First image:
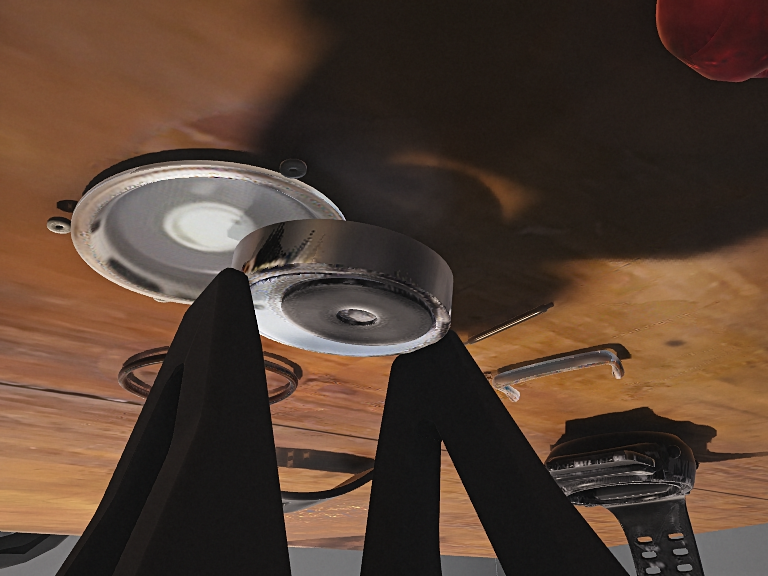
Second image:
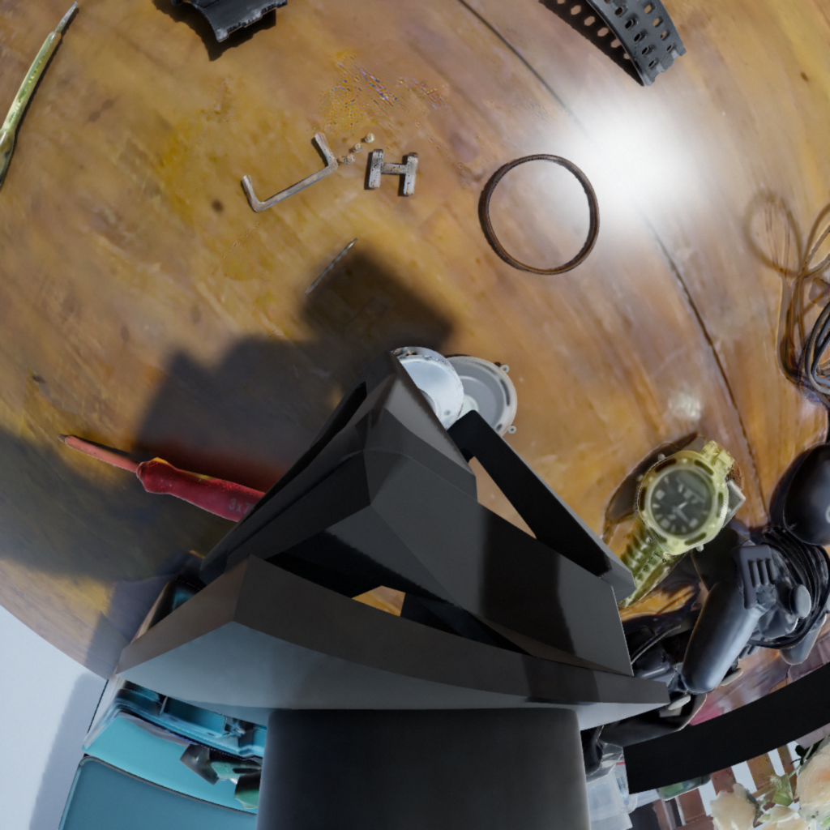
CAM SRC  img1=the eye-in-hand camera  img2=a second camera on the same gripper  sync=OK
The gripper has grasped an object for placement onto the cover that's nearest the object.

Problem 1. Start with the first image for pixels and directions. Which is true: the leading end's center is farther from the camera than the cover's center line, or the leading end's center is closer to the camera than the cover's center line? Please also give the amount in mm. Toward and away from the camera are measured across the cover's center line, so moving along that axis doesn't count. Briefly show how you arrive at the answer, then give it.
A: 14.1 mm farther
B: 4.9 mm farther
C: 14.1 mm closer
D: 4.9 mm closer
The first image: leading end at (343, 274), cover at (213, 235)
The second image: leading end at (410, 393), cover at (459, 412)
Let g be the gap along the axis, d the offset away from the first image's camera, and s the offset to the right in the first image
s ≈ 20.2 mm
In the first image it looks 5.0 mm out along the axis: 0.89 g + 0.46 d - 0.04 s = 5.0
In the second image it looks -10.6 mm out along the axis: 0.49 g - 0.75 d - 0.44 s = -10.6
Solving: g = 4.0 mm, d = 4.9 mm
Final answer: B
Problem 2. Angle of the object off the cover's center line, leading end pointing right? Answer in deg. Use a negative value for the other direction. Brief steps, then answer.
Leading end at (343, 274)
10 mm back along its center line: (335, 332)
If it were straight, that would be at (344, 333)
The difference has a component of 8.8 px left
At about 6.48 px/mm, that's 8.8 / 6.48 = 1.4 mm
Its tail end leans asin(1.4 / 10) = 8° that way, so its leading end points right
Final answer: 8
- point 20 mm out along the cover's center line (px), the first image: (207, 359)
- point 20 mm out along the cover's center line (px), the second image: (466, 442)
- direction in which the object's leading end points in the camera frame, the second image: [-0.16, -0.51, 0.84]
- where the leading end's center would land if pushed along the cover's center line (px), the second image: (409, 388)
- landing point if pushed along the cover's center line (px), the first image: (342, 252)
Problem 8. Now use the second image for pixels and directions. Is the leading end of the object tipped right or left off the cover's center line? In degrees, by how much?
left, 7°
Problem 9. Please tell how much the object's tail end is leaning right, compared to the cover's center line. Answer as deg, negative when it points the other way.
7
